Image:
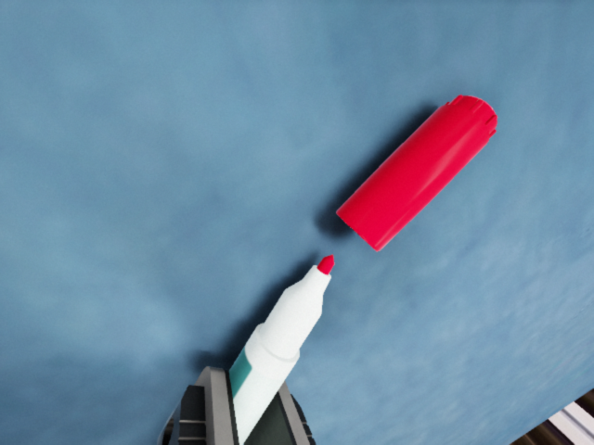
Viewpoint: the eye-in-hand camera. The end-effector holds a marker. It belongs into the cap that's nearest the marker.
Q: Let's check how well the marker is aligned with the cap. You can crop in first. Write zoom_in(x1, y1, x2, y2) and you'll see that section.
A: zoom_in(240, 170, 410, 340)
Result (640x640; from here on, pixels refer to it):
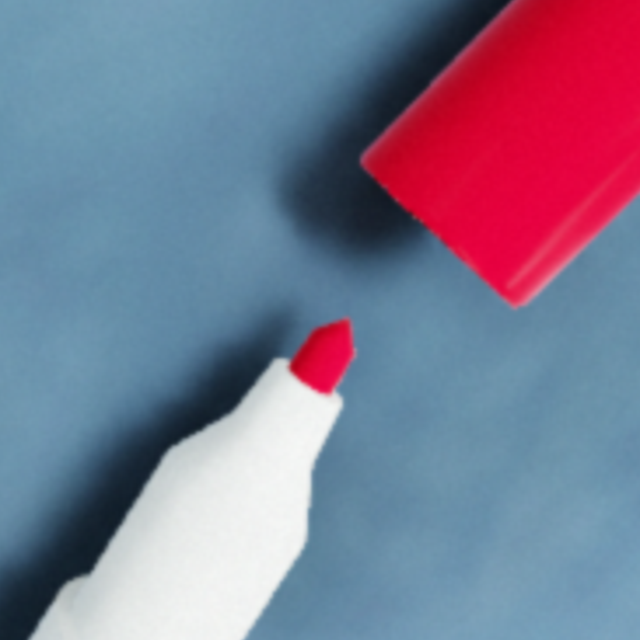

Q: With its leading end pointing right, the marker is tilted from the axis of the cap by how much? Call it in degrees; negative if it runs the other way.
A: -12.1

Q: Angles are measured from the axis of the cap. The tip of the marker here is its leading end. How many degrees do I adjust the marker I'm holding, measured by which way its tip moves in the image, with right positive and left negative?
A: 12.1°

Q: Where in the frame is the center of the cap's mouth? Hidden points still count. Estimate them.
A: (435, 234)

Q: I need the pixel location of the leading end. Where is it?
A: (349, 317)

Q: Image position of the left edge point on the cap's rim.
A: (369, 172)

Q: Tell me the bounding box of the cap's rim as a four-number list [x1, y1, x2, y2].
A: [369, 172, 504, 298]

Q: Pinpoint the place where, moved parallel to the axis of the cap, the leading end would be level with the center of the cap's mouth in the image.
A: (433, 233)

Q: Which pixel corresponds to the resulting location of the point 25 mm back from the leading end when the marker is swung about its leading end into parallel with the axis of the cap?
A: (151, 515)

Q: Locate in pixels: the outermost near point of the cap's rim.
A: (436, 233)
